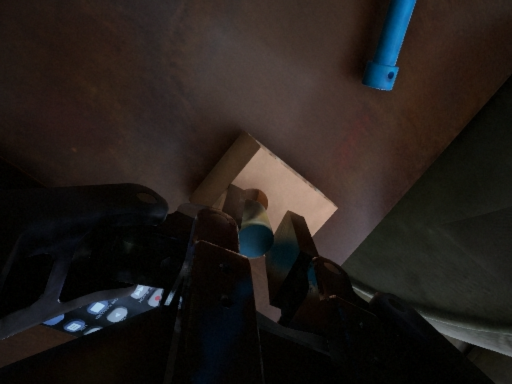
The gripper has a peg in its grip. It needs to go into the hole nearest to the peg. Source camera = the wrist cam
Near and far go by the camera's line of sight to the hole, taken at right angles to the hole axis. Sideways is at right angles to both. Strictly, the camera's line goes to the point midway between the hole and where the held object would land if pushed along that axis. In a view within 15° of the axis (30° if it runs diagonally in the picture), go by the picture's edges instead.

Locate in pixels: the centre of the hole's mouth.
x=248, y=207
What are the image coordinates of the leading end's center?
x=245, y=215
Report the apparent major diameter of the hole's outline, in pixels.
42 px
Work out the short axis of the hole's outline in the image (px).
33 px
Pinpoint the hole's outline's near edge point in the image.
x=239, y=192
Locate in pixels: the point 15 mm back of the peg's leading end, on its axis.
x=250, y=236
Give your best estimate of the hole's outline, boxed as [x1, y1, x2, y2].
[228, 188, 268, 225]
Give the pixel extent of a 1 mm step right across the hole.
2.2
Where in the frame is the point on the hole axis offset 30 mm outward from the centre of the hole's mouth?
x=276, y=248
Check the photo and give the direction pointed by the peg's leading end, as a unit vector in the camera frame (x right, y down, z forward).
[-0.16, -0.50, 0.85]
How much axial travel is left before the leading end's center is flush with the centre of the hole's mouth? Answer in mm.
2.7 mm
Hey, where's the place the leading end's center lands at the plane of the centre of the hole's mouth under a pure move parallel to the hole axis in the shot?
x=243, y=212
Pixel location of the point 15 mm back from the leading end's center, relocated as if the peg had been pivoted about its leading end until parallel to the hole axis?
x=258, y=235
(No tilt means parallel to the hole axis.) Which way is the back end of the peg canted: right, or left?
It's canted left.
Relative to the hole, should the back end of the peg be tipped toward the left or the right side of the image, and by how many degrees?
Toward the right side, 11 degrees
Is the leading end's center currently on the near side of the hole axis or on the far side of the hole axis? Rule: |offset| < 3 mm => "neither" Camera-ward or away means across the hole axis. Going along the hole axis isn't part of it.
neither
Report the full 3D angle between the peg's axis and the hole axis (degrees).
12°
